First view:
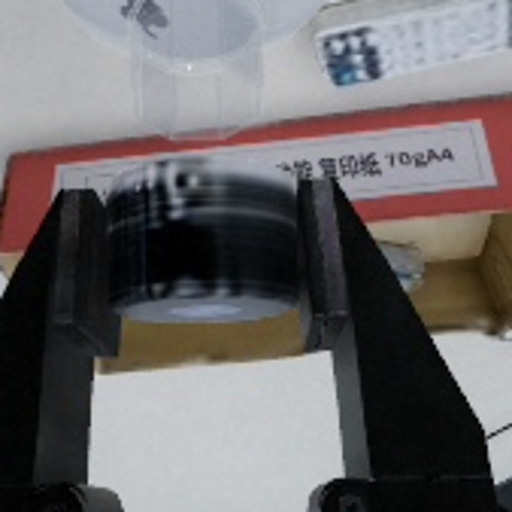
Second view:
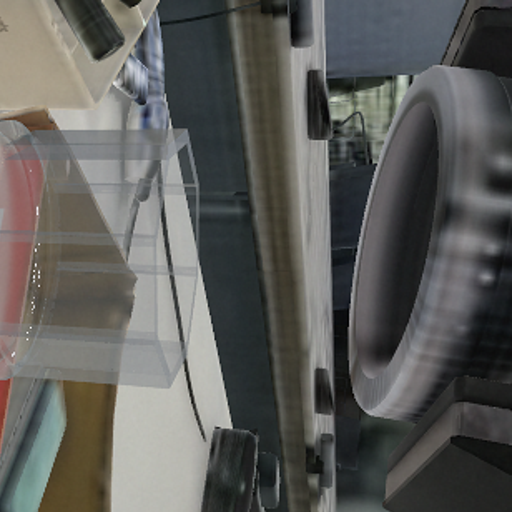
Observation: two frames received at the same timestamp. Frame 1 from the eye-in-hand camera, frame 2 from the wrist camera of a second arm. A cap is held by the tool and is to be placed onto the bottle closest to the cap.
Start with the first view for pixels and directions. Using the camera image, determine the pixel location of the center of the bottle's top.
(197, 105)
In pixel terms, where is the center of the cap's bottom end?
(200, 187)
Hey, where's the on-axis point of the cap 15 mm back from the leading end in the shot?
(203, 277)
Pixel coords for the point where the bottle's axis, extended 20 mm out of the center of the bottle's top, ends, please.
(200, 199)
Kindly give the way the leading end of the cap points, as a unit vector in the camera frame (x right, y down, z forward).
[-0.02, -0.93, 0.38]
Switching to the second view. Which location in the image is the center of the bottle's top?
(179, 258)
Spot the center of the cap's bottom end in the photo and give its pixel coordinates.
(392, 242)
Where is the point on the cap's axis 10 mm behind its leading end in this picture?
(508, 259)
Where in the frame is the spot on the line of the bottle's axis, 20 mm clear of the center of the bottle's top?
(391, 265)
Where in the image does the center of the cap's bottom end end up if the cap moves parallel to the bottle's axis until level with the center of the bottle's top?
(174, 237)
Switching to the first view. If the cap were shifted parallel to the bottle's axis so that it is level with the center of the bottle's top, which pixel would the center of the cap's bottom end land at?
(198, 92)
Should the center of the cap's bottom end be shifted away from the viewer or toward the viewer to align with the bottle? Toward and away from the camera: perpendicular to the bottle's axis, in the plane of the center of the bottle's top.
Away
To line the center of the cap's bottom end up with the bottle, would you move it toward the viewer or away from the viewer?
Away
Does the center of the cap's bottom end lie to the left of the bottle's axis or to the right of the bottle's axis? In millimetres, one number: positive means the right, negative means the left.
+0.2
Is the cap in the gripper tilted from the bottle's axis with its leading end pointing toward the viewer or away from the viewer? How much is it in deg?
13.7 degrees toward
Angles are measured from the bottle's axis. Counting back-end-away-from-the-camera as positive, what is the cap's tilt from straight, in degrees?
13.7 degrees
